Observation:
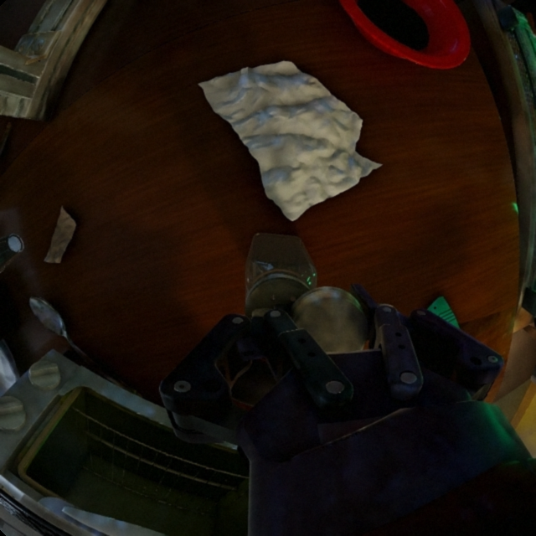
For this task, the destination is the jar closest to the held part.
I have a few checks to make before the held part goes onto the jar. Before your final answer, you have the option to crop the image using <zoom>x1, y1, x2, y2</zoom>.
<zoom>260, 200, 500, 440</zoom>
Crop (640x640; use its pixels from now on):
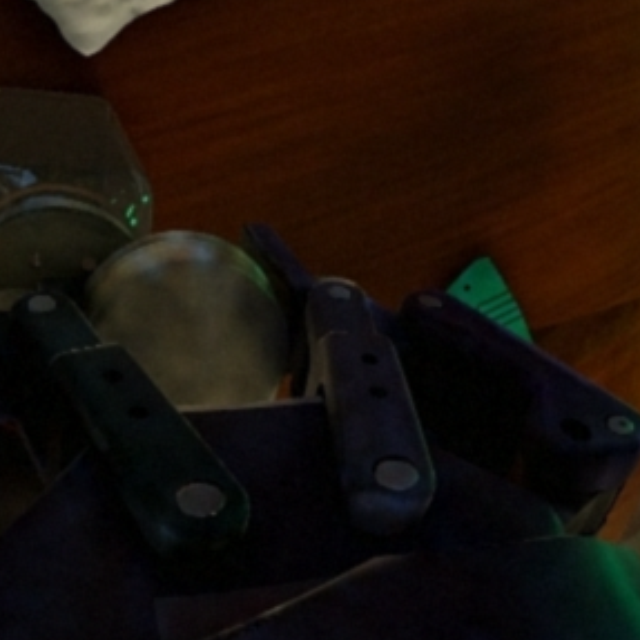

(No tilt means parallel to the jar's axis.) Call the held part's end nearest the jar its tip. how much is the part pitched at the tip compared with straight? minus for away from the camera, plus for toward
-2.2°

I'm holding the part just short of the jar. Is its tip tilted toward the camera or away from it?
Away from the camera.

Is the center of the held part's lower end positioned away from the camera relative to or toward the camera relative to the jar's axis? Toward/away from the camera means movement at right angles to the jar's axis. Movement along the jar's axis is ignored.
Away

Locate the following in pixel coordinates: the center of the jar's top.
[59, 306]

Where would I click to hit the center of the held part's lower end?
[177, 335]

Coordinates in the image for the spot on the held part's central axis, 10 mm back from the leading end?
[188, 359]

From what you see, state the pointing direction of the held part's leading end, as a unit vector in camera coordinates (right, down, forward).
[0.00, -0.26, 0.96]

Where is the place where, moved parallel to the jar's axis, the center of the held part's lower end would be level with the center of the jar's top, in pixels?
[175, 329]

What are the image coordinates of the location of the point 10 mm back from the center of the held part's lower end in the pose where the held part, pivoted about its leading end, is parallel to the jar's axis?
[188, 360]

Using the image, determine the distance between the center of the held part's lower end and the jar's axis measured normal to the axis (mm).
25.9

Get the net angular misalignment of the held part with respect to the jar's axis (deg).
2.2
